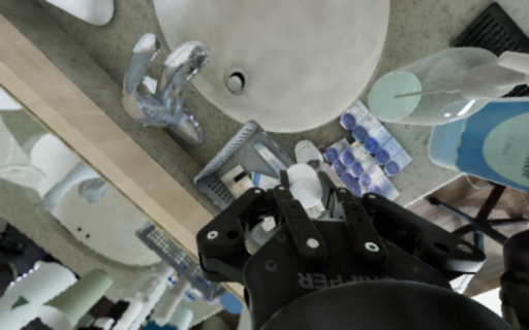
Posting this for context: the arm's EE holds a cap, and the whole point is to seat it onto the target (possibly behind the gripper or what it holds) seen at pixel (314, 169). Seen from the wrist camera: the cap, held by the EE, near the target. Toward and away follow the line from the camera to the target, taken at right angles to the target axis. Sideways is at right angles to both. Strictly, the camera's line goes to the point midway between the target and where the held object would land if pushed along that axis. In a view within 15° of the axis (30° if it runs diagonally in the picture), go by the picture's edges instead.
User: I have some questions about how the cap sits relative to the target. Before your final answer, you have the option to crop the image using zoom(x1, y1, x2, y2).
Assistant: zoom(250, 110, 360, 220)
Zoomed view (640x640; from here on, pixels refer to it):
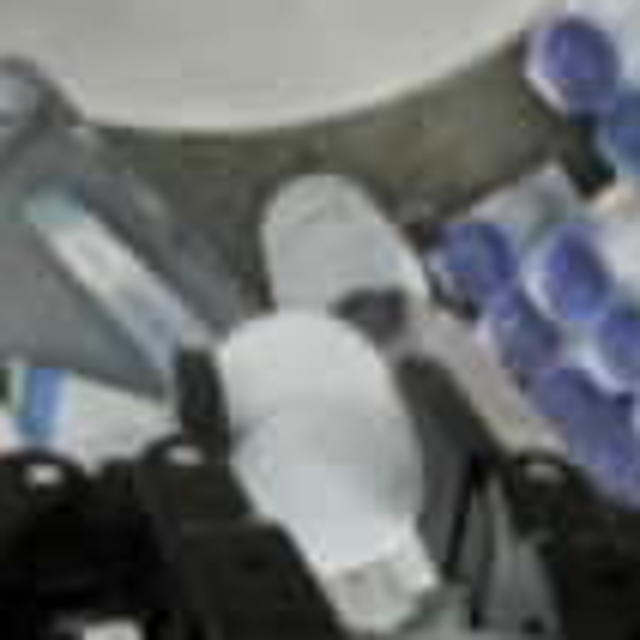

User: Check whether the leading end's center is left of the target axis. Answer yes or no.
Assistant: yes

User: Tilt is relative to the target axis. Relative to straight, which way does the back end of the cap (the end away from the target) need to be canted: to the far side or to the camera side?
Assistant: Camera side

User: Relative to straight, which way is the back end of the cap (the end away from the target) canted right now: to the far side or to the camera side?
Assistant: Far side

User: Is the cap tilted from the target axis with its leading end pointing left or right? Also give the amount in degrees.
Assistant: left, 1°
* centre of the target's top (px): (375, 347)
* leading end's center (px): (291, 393)
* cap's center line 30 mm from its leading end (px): (316, 474)
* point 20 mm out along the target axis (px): (393, 382)
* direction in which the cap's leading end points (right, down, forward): [0.07, -0.36, 0.93]
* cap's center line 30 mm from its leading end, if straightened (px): (307, 462)
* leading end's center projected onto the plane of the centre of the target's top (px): (283, 358)
